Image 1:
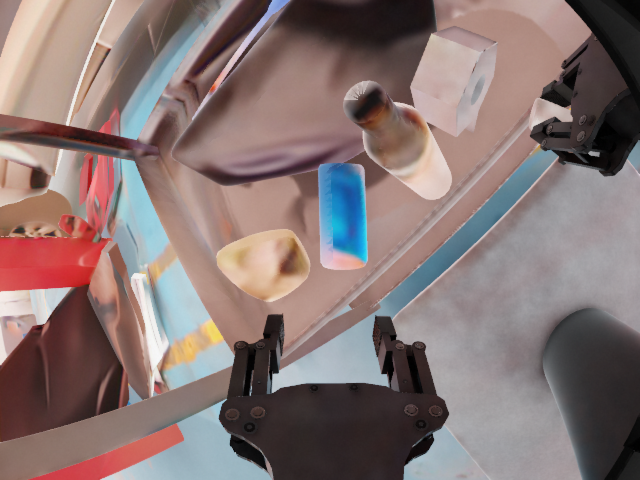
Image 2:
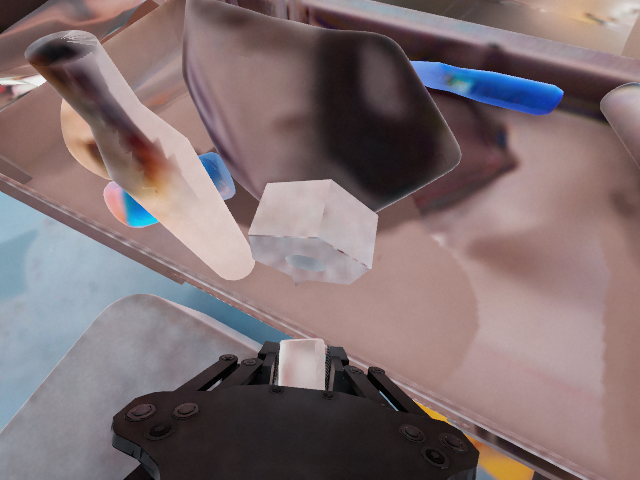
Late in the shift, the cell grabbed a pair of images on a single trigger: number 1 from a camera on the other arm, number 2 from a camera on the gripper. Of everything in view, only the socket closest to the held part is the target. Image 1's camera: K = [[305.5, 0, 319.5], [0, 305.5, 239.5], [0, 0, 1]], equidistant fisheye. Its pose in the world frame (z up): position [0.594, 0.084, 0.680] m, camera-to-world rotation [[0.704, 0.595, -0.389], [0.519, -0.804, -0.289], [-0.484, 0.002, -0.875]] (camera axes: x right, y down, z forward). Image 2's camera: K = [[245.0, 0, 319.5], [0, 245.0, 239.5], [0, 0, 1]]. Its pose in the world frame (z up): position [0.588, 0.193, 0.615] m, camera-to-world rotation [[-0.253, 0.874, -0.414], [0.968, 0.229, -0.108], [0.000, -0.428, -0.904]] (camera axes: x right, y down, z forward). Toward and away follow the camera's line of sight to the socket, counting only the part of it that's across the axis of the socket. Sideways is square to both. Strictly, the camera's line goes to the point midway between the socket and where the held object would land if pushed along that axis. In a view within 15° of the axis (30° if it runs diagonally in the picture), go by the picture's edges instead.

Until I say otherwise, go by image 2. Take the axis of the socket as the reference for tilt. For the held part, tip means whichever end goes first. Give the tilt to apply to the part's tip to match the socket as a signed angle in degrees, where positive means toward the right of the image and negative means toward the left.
+14°
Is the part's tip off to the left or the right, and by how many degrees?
The left, 14°
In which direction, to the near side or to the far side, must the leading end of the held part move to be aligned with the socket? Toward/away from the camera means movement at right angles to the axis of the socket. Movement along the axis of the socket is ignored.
Near side
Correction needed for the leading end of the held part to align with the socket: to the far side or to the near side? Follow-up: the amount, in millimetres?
6 mm to the near side
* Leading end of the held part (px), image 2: (301, 339)
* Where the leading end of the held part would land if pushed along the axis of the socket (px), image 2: (317, 269)
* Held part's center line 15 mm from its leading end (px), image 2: (301, 370)
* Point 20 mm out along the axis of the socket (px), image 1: (504, 102)
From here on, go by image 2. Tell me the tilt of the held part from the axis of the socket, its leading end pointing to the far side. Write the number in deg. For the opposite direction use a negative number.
-5
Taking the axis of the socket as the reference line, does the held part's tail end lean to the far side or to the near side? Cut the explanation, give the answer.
Far side
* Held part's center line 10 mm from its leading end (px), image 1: (546, 118)
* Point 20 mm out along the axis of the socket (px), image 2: (297, 297)
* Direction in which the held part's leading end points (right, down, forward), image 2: [-0.03, -0.94, 0.33]
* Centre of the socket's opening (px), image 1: (478, 89)
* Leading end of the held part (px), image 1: (533, 113)
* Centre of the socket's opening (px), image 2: (305, 263)
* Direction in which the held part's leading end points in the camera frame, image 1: [-0.87, -0.34, 0.36]
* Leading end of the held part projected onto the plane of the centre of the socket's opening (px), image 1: (482, 86)
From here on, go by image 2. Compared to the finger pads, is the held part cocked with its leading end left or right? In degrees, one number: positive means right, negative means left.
-7
